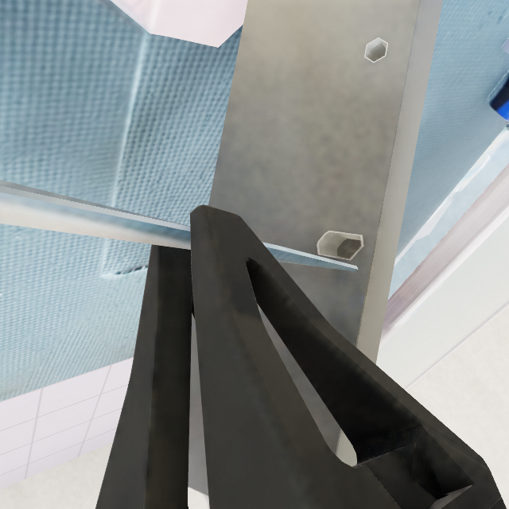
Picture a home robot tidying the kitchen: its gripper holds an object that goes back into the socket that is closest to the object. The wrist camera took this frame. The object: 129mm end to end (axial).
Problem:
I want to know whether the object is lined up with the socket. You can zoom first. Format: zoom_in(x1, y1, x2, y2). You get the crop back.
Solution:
zoom_in(300, 190, 440, 330)
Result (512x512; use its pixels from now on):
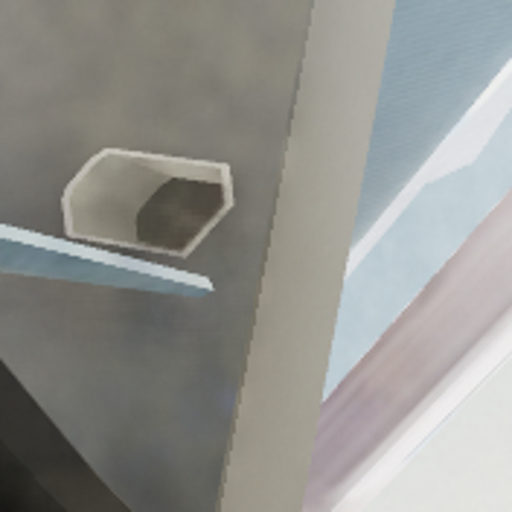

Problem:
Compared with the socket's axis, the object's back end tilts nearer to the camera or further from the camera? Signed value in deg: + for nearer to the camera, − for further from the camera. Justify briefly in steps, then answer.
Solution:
If it were straight, the object would be seen about 23° from end-on
It's seen about 27° from end-on
Its back end leans 27 - 23 = 4° further from the camera, so its leading end points nearer to the camera
Answer: -4

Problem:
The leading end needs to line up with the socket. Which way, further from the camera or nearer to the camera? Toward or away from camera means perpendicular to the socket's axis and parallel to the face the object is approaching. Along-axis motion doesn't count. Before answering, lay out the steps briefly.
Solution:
Leading end at (168, 281), socket at (145, 202)
Gap along the axis ≈ 5.5 mm
Pushed straight in, it lands at (191, 287)
Its miss has a component of 69.4 px nearer to the camera
Scale that way ≈ 9.88 px/mm
Offset = 69.4 / 9.88 = 7.0 mm
Answer: further

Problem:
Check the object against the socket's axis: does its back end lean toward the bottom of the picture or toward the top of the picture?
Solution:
down
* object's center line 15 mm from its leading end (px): (89, 266)
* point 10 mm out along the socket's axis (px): (102, 187)
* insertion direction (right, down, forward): [0.52, 0.12, 0.84]
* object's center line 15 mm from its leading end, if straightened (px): (100, 263)
